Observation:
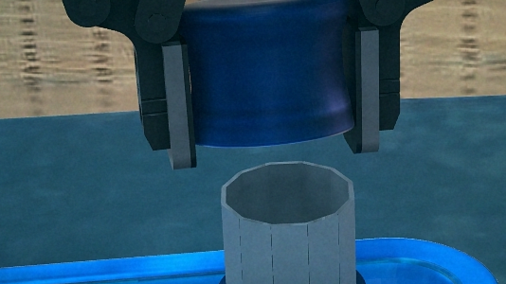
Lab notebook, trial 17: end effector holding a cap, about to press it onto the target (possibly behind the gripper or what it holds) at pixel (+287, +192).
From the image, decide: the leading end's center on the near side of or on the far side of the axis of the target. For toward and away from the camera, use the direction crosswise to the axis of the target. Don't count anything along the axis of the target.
Near side
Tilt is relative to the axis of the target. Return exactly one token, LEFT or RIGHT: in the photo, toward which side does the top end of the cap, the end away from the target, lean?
LEFT
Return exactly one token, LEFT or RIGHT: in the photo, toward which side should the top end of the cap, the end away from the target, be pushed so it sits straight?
RIGHT
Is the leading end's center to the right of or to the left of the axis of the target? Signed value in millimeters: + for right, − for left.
-3.7
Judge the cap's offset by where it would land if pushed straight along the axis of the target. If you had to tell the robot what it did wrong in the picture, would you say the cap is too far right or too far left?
I'd say it's too far left.
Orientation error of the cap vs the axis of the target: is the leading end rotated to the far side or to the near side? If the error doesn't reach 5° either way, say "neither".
Near side
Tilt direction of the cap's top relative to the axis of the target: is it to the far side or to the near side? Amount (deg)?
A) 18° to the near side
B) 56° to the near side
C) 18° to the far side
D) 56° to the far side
C
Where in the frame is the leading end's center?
[272, 132]
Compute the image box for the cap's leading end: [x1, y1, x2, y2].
[191, 117, 354, 148]
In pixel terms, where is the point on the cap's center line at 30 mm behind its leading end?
[262, 27]
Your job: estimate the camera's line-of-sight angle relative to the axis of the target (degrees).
61°
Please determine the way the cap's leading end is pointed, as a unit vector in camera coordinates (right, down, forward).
[0.09, 0.98, 0.18]
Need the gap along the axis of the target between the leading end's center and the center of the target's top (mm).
25.7 mm
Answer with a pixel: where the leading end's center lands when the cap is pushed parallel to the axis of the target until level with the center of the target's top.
[276, 210]
